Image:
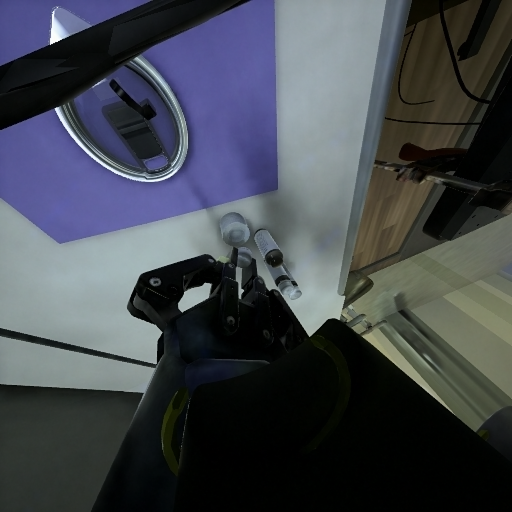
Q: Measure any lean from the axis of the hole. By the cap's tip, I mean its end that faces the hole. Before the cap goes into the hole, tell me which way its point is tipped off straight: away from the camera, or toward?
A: Away
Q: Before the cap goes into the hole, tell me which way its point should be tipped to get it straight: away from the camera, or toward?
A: Toward
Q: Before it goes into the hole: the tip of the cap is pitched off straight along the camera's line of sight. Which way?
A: Away from the lens
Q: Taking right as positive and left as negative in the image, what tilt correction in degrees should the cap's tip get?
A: -12°
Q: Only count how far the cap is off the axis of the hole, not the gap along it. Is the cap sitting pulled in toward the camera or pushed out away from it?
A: Pushed out away from the camera, 10.3 mm.
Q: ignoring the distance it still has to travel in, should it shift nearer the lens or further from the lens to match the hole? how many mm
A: nearer the lens, 10.3 mm
